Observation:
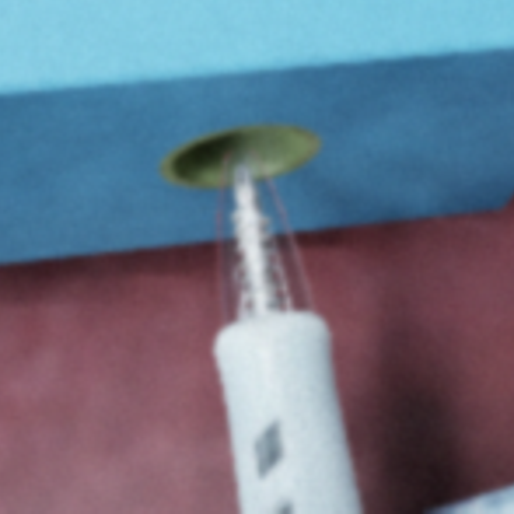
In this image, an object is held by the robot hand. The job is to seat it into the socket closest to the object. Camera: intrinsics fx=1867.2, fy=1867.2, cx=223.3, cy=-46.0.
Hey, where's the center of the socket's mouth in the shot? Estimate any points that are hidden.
x=240, y=157

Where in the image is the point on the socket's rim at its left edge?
x=171, y=169

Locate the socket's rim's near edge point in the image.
x=235, y=132

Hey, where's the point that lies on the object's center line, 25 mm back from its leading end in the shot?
x=284, y=409

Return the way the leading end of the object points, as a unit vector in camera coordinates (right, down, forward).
[-0.16, -0.89, 0.42]

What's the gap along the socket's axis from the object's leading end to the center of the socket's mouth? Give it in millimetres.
1 mm

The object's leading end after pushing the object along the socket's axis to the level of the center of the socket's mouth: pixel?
x=237, y=141

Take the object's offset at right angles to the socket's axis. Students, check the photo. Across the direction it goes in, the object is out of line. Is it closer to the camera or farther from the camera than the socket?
Closer

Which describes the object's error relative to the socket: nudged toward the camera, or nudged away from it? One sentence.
It's nudged toward the camera.

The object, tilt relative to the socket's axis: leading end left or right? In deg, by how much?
0°
